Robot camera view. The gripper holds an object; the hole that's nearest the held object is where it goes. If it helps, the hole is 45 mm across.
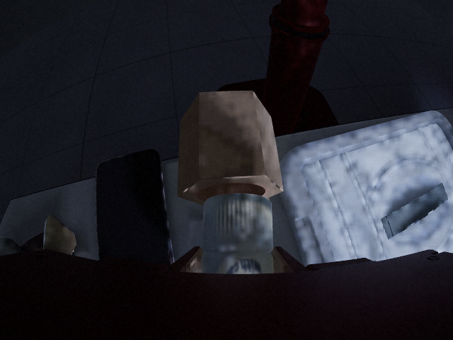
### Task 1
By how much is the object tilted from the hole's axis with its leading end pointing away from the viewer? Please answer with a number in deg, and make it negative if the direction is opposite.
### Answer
0
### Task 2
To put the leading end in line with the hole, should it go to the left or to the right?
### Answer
Left
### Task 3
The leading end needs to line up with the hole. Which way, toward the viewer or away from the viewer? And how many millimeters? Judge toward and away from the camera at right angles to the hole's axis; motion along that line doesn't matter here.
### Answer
Hard to tell from this view: probably between 1.0 mm toward and 9.0 mm away. I'd look again from closer, or from another side.
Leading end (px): (237, 202)
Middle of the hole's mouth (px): (231, 194)
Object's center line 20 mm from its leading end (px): (237, 233)
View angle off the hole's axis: 73°
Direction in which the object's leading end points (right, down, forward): [0.01, -0.92, 0.39]
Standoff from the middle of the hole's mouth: 6.5 mm
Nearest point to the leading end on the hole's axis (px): (231, 204)
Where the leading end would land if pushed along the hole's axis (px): (236, 192)
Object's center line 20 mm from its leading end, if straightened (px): (239, 233)
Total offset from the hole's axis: 6.0 mm
